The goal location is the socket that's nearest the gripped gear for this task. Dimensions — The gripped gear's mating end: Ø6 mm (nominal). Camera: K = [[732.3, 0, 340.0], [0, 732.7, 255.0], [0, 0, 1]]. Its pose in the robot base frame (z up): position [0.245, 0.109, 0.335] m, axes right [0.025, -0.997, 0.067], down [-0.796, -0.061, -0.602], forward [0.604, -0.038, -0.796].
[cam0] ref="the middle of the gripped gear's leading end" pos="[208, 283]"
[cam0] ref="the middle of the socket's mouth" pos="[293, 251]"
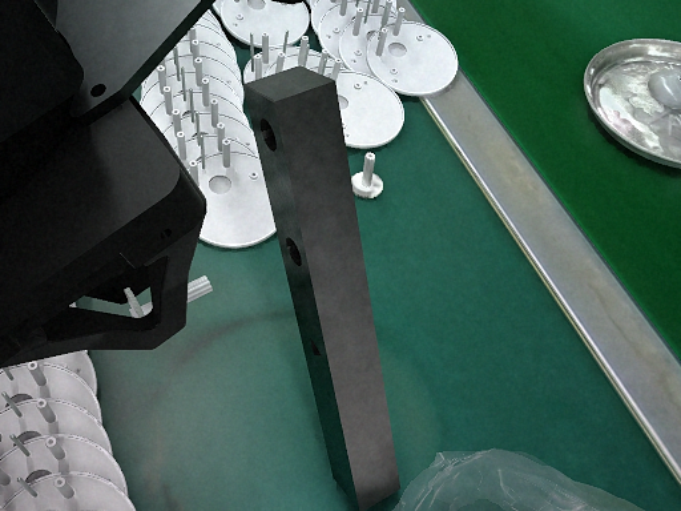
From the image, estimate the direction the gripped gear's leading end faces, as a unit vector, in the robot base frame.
[0.56, -0.83, 0.06]

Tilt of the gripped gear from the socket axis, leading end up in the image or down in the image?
Up

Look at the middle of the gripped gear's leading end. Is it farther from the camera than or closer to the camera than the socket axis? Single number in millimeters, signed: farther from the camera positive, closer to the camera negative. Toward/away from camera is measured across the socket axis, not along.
2.6

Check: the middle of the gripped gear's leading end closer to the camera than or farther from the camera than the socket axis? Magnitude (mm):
2.6 mm farther

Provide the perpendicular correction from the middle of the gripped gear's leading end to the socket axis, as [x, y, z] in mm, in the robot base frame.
[-2.5, -1.6, 1.2]

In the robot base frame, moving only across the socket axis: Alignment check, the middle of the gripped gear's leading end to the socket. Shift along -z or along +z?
+z

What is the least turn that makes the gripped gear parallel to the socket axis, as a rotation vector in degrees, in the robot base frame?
[3, 2, -1]

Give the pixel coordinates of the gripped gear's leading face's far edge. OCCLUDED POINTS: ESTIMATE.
[207, 283]

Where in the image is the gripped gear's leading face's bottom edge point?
[212, 290]

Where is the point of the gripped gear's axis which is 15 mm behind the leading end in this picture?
[168, 302]

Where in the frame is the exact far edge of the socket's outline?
[289, 253]

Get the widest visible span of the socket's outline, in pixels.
31

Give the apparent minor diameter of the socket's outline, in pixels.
10

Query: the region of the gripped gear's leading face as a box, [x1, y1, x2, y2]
[204, 275, 212, 290]

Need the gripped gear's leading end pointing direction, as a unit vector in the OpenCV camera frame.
[0.84, -0.43, 0.33]

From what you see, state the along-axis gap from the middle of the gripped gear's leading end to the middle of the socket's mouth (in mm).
31.9

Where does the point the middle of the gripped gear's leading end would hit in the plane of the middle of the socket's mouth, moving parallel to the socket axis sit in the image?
[289, 247]

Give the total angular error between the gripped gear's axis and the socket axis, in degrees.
3
